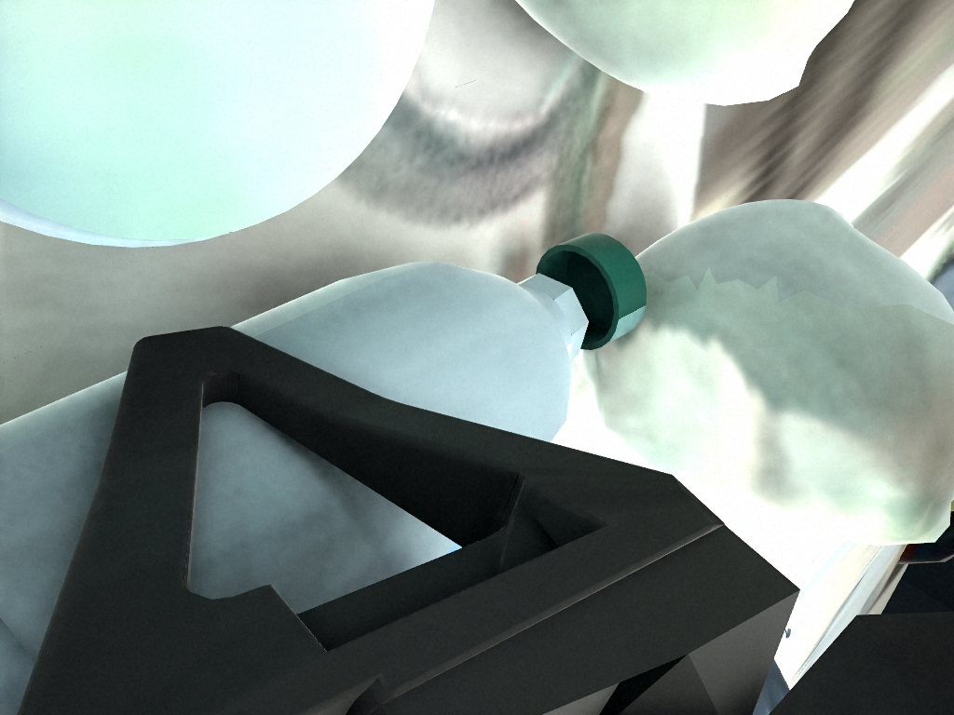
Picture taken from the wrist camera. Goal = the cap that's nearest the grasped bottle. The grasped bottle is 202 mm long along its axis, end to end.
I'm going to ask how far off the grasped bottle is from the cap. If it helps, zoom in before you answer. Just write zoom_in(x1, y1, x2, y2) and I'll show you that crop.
zoom_in(260, 70, 660, 470)
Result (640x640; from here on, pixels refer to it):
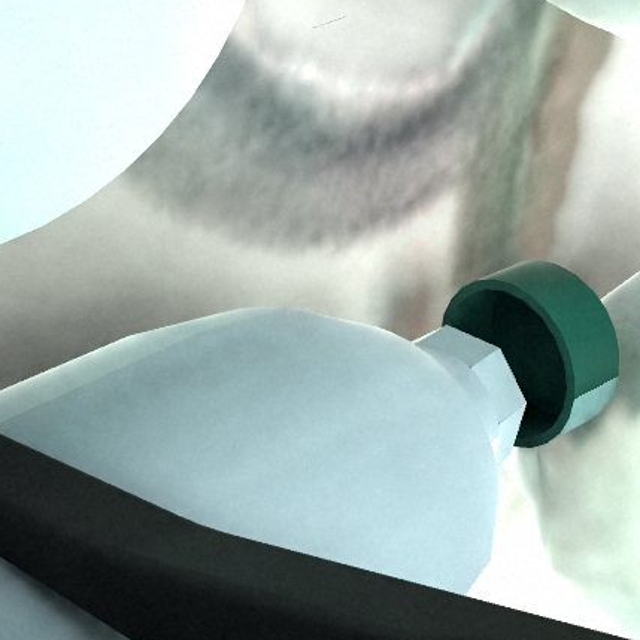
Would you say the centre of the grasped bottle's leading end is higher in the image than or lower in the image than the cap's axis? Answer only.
Lower
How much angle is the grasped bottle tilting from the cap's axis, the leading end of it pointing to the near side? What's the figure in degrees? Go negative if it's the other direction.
-16
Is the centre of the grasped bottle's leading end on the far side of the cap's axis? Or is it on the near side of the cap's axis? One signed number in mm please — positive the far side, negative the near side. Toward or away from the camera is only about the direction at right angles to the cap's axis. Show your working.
Leading end at (456, 399), cap at (503, 365)
Gap along the axis ≈ 11.9 mm
Pushed straight in, it lands at (498, 378)
Its miss has a component of 10.4 px to the far side
Scale that way ≈ 3.56 px/mm
Offset = 10.4 / 3.56 = 2.9 mm
Answer: +2.9
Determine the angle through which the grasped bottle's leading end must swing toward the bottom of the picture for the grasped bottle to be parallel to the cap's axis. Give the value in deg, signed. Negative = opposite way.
+5
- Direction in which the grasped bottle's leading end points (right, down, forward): [0.53, -0.37, 0.76]
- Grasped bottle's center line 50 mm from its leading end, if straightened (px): (244, 501)
